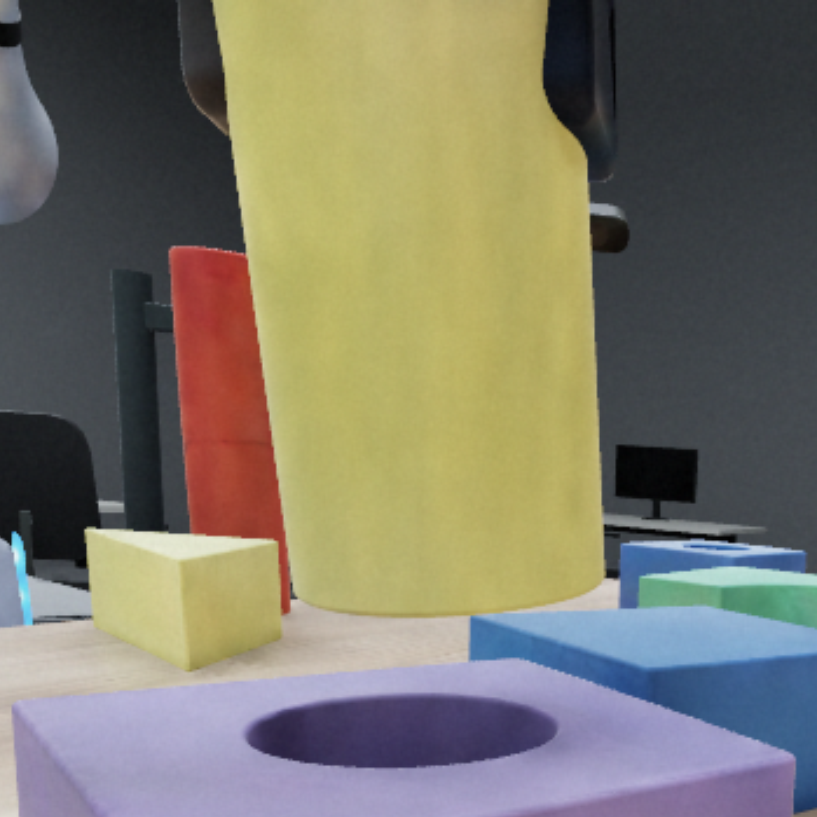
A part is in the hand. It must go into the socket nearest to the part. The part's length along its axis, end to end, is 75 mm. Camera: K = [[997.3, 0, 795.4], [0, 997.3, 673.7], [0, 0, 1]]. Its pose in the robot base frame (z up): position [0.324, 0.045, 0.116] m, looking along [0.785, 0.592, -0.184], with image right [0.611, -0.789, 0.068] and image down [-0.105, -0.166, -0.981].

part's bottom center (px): (456, 584)
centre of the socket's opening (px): (409, 726)
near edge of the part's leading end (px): (461, 618)
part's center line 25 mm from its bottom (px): (439, 386)
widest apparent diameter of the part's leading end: 311 px
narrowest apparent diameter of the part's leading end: 59 px
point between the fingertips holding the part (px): (420, 149)
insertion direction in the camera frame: [-0.07, 0.98, 0.18]
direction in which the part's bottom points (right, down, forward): [-0.01, 0.96, 0.29]
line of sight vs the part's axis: 78°
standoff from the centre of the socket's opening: 20 mm
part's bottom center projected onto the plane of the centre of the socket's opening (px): (455, 731)
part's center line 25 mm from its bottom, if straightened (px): (457, 387)
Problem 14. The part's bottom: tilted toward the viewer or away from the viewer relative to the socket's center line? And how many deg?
5° away
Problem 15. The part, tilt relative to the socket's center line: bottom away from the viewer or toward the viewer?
away
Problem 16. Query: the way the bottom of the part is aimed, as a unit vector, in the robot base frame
[0.12, 0.03, -0.99]
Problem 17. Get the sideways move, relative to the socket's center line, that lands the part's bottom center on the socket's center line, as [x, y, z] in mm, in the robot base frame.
[-3.3, 5.7, 0.0]
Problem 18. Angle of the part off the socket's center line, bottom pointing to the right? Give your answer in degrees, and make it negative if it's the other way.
5
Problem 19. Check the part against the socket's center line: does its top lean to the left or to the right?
left
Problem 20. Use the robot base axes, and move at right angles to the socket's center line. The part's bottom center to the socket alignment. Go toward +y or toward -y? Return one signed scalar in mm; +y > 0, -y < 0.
6
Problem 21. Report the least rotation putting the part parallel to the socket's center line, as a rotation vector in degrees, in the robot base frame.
[-2, 7, 0]
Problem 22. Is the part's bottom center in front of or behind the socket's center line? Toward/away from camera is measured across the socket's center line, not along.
in front
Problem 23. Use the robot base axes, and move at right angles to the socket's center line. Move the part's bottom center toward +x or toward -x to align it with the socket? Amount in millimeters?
3 mm -x
